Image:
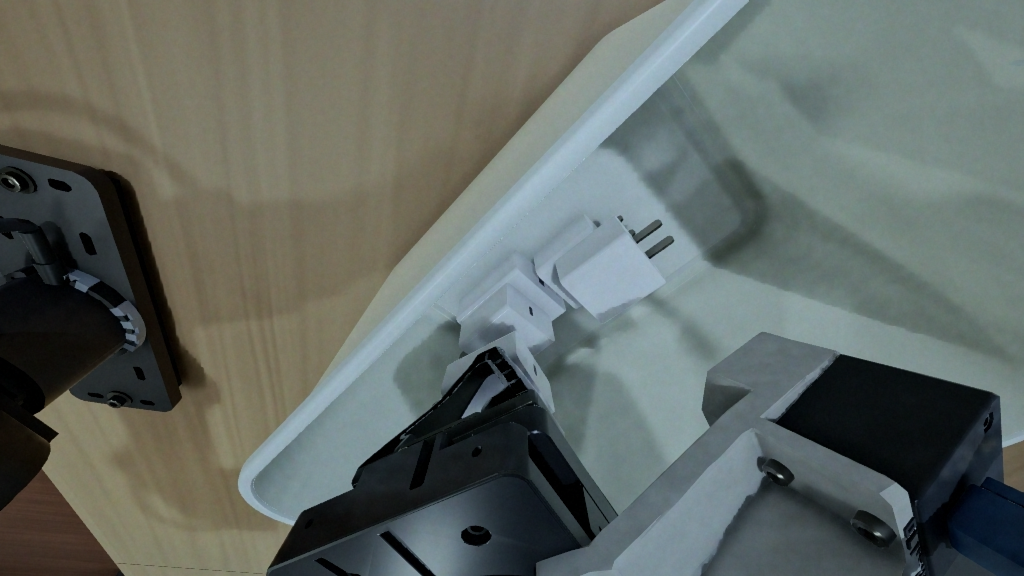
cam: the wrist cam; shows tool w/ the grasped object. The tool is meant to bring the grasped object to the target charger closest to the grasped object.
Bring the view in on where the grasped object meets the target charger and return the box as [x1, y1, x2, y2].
[410, 270, 630, 490]
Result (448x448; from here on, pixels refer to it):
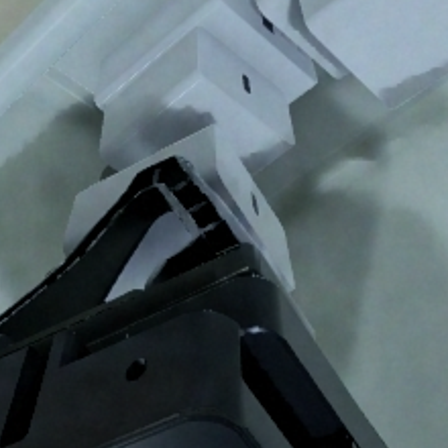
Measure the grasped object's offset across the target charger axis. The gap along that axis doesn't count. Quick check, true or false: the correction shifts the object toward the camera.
True
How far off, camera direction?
2 mm too far from the camera.
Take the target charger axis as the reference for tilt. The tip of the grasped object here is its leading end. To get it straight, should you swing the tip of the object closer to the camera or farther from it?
closer
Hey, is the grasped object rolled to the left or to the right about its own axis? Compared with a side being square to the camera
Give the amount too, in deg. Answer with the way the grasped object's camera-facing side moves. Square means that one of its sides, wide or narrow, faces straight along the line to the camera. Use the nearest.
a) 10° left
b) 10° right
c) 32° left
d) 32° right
c
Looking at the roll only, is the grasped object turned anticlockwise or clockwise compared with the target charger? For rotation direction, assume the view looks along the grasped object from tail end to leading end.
clockwise
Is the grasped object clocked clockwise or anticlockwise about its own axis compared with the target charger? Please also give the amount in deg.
16° clockwise
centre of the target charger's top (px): (196, 154)
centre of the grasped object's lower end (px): (182, 209)
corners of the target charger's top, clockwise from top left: (98, 161), (200, 75), (295, 147), (193, 222)
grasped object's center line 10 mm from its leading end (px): (181, 232)
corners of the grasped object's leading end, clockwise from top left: (77, 191), (215, 120), (284, 227), (151, 291)
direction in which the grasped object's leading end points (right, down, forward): [-0.02, -0.35, 0.94]
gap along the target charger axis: 20 mm
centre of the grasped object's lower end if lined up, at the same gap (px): (197, 205)
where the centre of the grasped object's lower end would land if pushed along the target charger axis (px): (182, 158)
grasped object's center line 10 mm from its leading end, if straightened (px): (182, 239)
